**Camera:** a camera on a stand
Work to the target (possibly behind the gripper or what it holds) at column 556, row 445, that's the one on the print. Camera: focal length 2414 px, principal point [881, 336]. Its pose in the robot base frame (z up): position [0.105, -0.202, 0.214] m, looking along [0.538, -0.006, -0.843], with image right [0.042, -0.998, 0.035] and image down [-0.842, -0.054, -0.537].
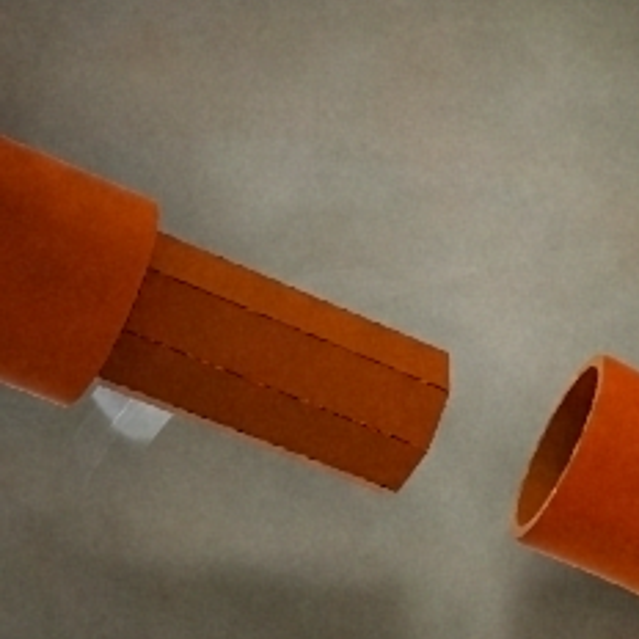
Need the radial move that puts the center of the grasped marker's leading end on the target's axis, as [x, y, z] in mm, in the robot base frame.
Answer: [0.6, -2.4, 4.6]
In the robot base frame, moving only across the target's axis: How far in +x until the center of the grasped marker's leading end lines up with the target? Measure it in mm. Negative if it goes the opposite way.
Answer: +0.6
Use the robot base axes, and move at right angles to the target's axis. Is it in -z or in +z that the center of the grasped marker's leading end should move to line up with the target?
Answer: +z
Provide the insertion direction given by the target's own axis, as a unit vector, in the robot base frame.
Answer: [-0.17, -0.88, -0.45]
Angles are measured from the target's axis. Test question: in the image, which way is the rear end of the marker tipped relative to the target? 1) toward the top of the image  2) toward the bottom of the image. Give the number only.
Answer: 2
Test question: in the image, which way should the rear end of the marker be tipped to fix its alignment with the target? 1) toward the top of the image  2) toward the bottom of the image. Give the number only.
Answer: 1
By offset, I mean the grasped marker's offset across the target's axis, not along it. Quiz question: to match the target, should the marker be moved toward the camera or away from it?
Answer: Toward it
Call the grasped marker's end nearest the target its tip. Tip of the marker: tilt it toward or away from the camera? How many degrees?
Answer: Toward, 11°
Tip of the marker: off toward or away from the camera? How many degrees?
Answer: Away, 11°
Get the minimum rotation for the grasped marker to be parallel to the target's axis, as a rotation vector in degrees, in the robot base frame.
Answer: [-7, 5, -6]
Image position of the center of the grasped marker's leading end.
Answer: [412, 422]
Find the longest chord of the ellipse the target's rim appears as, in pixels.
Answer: 176 px
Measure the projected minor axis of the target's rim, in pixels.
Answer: 34 px
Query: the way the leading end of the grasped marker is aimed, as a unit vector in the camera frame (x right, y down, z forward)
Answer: [0.80, 0.37, 0.46]
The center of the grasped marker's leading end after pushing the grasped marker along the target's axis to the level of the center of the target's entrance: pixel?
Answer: [531, 477]
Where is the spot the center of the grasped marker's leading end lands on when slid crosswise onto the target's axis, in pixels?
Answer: [436, 390]
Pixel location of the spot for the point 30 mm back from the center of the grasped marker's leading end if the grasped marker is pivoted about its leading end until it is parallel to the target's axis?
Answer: [75, 268]
